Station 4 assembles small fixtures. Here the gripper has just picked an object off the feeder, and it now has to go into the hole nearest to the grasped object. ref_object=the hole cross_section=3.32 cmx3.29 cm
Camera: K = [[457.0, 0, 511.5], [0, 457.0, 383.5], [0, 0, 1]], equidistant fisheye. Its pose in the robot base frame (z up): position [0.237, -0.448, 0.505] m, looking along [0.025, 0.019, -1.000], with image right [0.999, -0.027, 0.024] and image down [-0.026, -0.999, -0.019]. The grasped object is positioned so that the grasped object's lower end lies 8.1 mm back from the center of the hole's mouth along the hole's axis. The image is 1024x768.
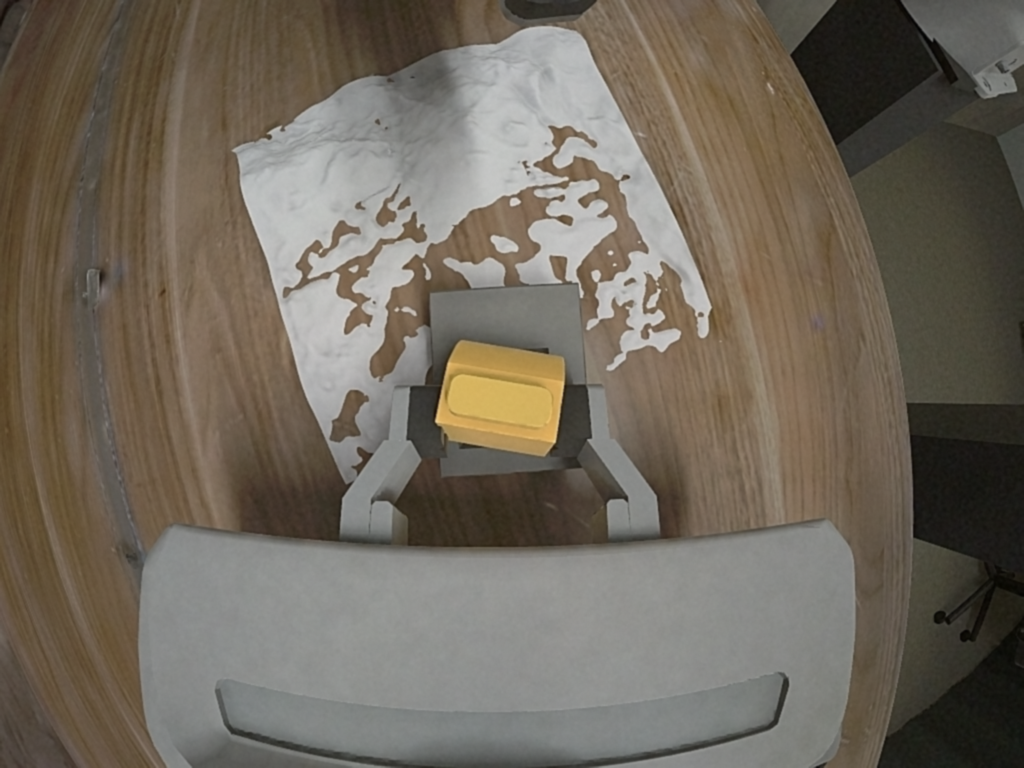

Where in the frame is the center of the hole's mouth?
(503, 398)
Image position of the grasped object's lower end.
(503, 401)
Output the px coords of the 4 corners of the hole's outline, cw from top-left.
(452, 353), (548, 347), (554, 442), (458, 449)
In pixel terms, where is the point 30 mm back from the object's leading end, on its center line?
(505, 373)
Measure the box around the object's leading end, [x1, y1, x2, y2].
[446, 348, 558, 456]
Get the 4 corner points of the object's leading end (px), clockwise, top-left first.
(465, 348), (558, 364), (544, 456), (446, 439)
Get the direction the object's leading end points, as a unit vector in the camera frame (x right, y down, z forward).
[-0.03, 0.28, 0.96]
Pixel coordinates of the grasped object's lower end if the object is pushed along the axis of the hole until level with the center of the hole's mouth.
(503, 400)
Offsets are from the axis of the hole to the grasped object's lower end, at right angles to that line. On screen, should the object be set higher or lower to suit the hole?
higher
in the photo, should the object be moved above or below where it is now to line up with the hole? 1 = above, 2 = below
1
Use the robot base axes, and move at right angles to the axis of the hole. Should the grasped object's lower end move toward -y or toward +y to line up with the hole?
+y
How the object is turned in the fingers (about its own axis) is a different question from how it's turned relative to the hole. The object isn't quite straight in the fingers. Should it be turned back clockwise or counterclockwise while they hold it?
It should be turned back counterclockwise, 10.1 degrees.
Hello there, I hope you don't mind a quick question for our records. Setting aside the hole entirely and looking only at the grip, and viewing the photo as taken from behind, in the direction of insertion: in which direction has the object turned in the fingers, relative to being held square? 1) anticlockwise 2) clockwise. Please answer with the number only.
2
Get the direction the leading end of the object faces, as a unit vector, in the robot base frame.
[-0.01, -0.26, -0.97]
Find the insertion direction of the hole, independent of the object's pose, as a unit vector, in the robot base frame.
[0.00, 0.00, -1.00]
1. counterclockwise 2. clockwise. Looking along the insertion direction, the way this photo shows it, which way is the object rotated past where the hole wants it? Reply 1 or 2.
2
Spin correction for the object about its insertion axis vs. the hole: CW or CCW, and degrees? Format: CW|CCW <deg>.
CCW 13.6
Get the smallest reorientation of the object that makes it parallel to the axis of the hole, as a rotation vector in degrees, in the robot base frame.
[15, -1, 0]
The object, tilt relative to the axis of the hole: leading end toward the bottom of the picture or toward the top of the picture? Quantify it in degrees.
down, 15.2°
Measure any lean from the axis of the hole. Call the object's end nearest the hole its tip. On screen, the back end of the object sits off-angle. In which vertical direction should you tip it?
Down
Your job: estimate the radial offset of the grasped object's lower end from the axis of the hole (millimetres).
0.9 mm
